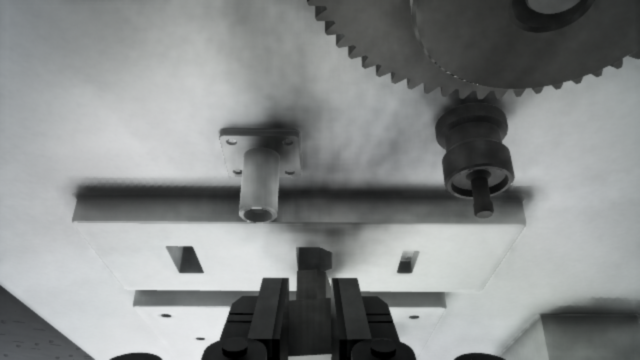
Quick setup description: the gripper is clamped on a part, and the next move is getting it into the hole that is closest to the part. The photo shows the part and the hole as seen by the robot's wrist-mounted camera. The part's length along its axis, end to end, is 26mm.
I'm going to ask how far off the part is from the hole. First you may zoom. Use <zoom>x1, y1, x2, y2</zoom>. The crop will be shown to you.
<zoom>250, 190, 420, 360</zoom>
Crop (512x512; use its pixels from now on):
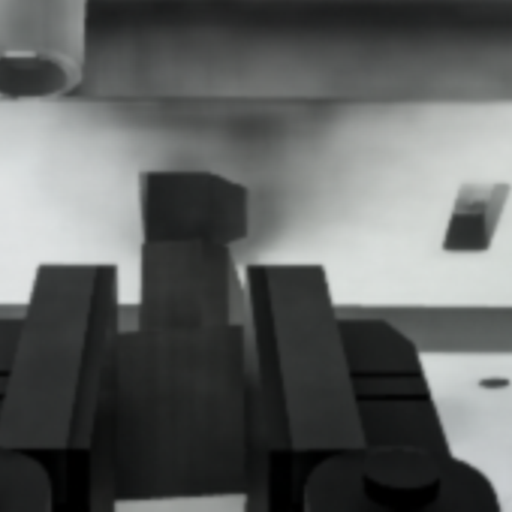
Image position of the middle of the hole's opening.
[195, 214]
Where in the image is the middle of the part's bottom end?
[198, 278]
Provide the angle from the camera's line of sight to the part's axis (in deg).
64°
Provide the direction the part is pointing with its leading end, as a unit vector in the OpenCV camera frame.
[0.00, -0.81, 0.59]
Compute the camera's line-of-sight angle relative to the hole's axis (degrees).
67°
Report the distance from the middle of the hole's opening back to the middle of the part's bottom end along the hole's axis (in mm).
3.1 mm
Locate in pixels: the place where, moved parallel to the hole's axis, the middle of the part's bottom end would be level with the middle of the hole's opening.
[198, 249]
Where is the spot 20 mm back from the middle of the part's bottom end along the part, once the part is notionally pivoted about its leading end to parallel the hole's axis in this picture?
[196, 480]
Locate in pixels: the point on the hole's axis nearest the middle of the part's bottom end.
[194, 244]
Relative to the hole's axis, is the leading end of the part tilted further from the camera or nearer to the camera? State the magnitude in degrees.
further, 5°
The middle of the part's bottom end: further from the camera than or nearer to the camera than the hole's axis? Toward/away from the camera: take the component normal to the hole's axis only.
further
